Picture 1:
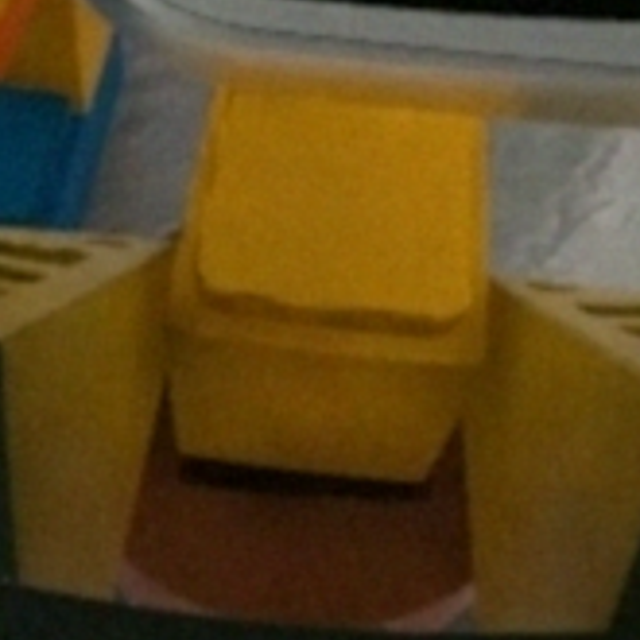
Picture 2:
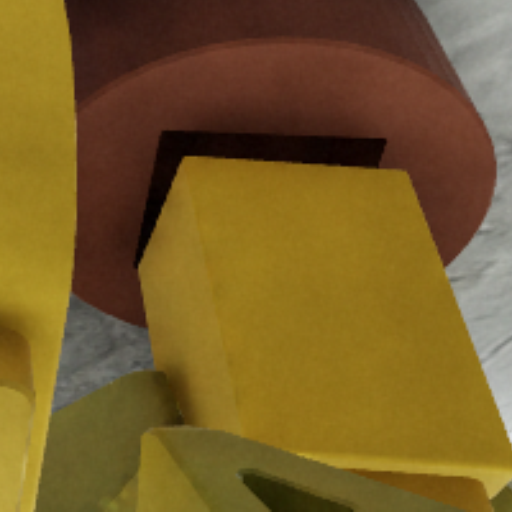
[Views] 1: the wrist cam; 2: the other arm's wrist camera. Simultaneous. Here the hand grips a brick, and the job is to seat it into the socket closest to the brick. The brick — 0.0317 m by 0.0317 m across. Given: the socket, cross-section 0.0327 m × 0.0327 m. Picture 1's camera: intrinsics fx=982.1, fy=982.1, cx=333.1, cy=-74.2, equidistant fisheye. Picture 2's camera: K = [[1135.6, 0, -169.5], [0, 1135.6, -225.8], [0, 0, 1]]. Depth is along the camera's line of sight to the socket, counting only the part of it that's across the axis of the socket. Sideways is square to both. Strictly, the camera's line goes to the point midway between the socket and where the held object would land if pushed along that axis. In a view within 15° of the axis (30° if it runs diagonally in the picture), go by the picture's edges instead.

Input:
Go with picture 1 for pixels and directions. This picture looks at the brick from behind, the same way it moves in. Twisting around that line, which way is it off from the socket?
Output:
Clockwise.

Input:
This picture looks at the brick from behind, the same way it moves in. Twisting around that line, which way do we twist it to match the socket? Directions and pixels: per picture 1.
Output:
Counterclockwise.

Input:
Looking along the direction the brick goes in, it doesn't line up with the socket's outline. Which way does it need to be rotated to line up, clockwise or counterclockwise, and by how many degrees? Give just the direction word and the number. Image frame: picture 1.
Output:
counterclockwise 3.3

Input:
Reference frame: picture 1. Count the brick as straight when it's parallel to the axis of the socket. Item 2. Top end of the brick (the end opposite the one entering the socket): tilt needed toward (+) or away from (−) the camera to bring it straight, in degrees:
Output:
-6.9°

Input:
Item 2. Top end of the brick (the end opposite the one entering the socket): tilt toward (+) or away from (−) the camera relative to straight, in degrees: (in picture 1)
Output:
6.9°

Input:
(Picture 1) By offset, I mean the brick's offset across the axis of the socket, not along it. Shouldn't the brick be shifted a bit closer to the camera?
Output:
Yes

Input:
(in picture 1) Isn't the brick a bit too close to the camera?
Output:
No

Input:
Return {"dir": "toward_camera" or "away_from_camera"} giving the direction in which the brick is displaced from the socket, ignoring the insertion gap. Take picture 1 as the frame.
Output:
{"dir": "away_from_camera"}
